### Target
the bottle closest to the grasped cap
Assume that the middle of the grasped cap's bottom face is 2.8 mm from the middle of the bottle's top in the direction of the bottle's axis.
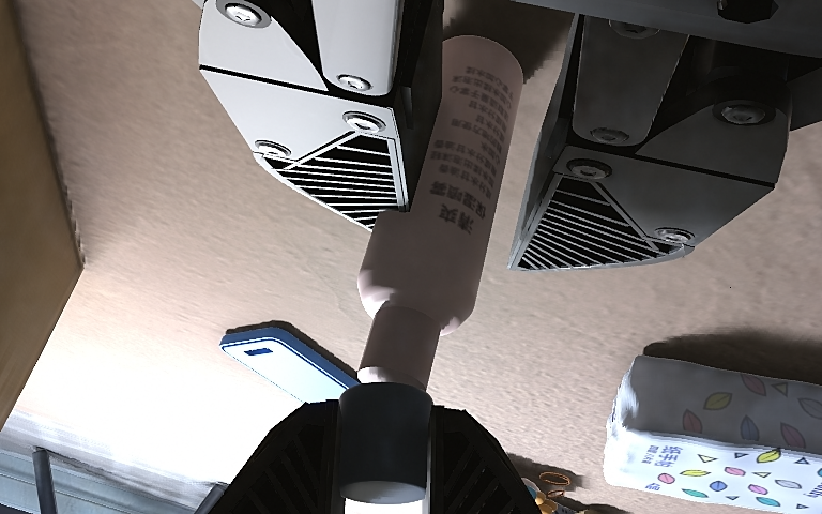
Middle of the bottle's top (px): x=391, y=383
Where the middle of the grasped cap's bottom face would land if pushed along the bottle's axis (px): x=390, y=382
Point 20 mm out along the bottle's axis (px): x=359, y=505
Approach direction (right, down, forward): [0.23, -0.82, 0.52]
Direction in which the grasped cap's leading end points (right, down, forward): [0.03, -0.85, 0.53]
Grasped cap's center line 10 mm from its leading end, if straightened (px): x=370, y=458
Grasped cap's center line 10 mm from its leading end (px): x=383, y=460
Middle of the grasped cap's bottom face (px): x=386, y=398
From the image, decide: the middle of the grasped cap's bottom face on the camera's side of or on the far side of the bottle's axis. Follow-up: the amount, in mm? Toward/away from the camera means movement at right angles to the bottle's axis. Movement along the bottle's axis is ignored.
0.5 mm to the camera's side
